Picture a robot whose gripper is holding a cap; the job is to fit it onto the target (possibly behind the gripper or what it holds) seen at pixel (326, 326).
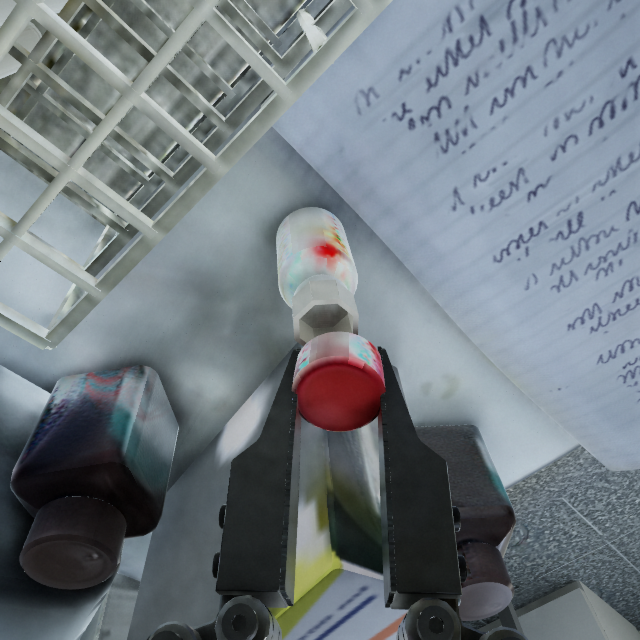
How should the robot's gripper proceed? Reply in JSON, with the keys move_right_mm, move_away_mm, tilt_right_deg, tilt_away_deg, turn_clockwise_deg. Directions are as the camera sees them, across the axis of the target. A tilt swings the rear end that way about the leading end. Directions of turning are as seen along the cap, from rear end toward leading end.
{"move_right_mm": -1.5, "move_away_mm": -10.4, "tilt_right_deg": 7, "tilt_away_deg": 6, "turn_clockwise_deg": 0}
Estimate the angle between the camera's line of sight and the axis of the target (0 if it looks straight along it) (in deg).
34.8°
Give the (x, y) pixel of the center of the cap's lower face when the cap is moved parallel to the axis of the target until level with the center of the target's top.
[337, 357]
